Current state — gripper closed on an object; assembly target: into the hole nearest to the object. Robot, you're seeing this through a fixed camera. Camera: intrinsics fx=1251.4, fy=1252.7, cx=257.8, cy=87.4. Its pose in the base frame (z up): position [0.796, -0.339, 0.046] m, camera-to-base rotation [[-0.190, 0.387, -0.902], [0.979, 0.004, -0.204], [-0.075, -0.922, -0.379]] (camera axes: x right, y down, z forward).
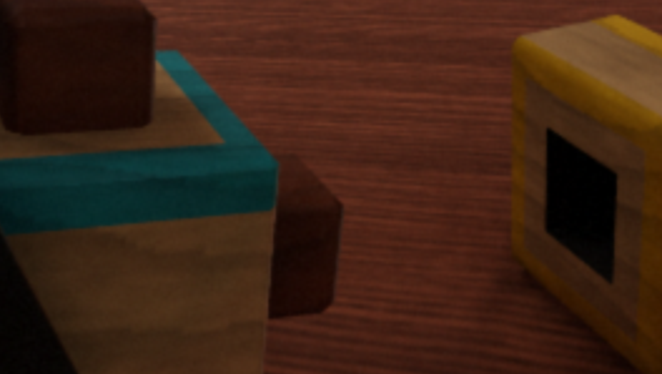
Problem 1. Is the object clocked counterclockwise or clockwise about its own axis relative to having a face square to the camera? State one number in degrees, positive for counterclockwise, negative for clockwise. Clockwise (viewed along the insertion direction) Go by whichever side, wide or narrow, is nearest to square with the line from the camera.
-28

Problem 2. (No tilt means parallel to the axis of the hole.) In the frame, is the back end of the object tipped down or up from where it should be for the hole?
up

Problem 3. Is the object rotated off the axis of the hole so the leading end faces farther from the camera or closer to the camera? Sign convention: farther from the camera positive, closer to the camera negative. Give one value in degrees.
4

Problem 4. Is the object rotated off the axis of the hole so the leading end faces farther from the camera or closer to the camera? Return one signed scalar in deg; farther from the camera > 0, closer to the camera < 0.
4

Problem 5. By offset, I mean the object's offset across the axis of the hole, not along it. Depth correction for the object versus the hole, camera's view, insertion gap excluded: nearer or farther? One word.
farther

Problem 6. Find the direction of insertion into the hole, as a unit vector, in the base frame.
[-0.51, 0.86, 0.00]

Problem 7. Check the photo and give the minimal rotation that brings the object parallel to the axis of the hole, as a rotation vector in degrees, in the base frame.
[7, 4, 0]

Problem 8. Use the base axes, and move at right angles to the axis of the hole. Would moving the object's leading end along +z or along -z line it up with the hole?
-z
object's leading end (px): (320, 230)
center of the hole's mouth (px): (578, 204)
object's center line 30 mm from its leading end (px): (35, 258)
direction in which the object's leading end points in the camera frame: [0.94, -0.05, 0.33]
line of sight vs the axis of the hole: 60°
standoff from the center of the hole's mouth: 32 mm
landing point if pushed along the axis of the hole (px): (581, 166)
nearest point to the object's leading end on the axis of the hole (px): (321, 270)
